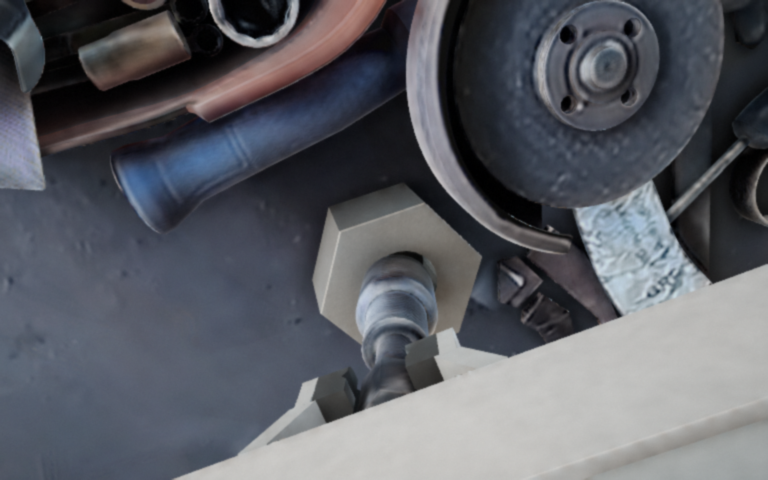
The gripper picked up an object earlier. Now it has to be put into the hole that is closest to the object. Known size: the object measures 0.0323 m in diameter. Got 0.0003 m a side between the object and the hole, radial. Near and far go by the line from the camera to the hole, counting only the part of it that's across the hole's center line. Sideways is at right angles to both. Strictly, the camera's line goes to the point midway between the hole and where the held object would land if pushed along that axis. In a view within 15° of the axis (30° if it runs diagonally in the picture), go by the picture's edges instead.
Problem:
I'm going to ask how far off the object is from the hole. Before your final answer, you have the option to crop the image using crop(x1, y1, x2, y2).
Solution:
crop(300, 160, 610, 470)
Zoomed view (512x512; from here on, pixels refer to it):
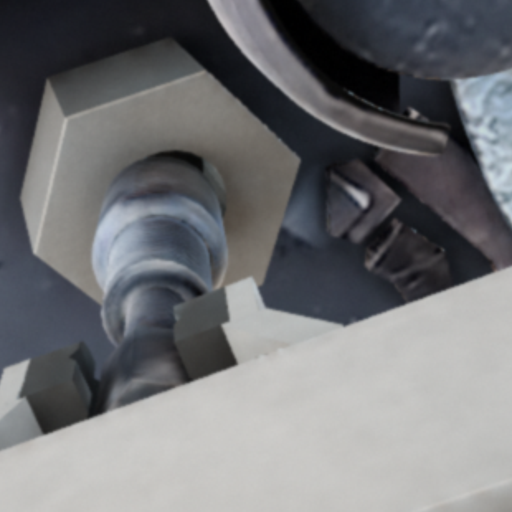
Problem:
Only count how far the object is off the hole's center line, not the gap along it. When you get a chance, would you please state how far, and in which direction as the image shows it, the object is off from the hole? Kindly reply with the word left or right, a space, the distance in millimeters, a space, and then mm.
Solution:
left 2.9 mm
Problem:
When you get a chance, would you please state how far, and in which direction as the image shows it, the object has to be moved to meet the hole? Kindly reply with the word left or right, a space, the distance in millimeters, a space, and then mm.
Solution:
right 2.9 mm
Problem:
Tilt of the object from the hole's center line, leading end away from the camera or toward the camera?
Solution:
Away
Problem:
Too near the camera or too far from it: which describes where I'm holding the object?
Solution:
Too near the camera.
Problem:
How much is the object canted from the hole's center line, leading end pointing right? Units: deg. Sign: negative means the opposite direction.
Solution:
9.5
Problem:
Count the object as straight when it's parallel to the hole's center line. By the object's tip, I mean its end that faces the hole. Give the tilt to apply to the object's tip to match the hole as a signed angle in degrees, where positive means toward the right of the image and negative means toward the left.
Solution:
-9.5°
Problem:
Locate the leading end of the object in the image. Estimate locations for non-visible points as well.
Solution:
(160, 212)
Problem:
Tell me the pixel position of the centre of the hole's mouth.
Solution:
(169, 206)
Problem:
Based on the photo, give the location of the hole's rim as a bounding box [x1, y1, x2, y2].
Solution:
[111, 150, 226, 260]
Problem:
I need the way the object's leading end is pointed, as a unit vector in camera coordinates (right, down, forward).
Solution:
[0.03, -0.24, 0.97]
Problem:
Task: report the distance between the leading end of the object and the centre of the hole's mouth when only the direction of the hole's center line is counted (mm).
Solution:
3.8
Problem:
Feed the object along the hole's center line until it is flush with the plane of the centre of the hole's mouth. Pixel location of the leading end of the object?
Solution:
(157, 207)
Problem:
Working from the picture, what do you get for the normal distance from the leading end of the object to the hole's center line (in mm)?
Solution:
3.4
